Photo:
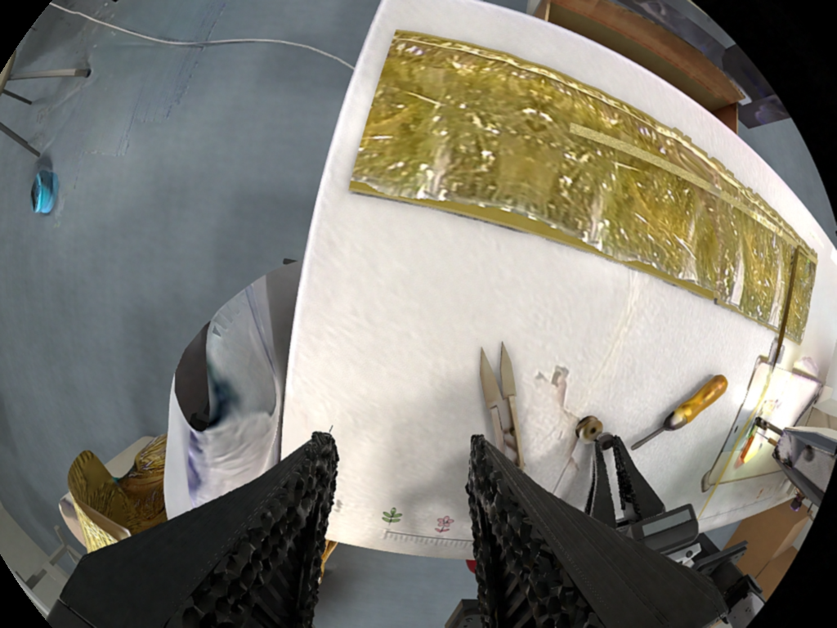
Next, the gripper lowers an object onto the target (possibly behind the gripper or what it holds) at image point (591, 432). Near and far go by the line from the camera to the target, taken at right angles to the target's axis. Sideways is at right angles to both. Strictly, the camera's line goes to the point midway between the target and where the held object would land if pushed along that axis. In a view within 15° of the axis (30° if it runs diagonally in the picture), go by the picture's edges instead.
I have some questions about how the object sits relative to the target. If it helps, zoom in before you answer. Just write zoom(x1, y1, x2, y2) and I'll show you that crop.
zoom(550, 390, 650, 490)
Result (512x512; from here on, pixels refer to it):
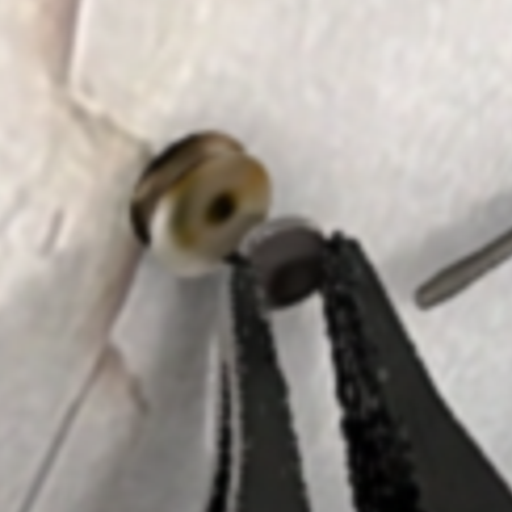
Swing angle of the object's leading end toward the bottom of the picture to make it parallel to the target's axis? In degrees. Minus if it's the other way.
11
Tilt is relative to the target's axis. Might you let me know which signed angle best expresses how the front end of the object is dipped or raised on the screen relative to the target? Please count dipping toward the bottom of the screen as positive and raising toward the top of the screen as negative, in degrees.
-11°
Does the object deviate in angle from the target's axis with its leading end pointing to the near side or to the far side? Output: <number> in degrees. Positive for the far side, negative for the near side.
8
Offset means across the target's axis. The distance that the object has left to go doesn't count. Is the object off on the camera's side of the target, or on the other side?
the other side
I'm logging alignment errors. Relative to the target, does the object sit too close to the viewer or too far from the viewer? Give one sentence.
It sits too far from the viewer.
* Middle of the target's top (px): (212, 216)
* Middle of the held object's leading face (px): (279, 256)
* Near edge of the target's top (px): (177, 180)
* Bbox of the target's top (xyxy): [150, 153, 272, 277]
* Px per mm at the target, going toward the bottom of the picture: 6.1
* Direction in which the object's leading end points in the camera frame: [0.21, -0.23, 0.95]
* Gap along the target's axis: 5.5 mm
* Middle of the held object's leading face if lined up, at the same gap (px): (228, 232)
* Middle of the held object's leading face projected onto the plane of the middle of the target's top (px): (264, 240)
